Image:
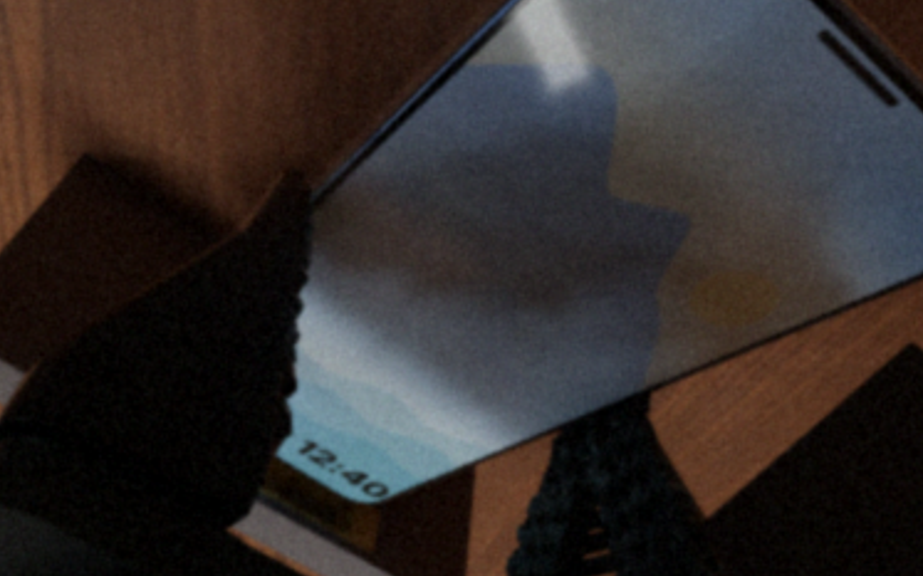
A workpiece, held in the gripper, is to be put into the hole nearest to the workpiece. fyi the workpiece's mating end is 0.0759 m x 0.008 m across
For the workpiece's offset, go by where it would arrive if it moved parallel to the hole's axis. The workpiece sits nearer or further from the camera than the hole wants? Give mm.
Further, 3.3 mm.
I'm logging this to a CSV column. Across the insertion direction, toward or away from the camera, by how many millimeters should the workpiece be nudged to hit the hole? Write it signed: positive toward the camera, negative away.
3.3
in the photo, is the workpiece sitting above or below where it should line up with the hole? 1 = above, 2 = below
1
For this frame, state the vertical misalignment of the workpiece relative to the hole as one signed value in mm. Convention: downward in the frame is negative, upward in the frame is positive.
+2.5 mm
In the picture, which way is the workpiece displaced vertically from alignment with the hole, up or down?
Up
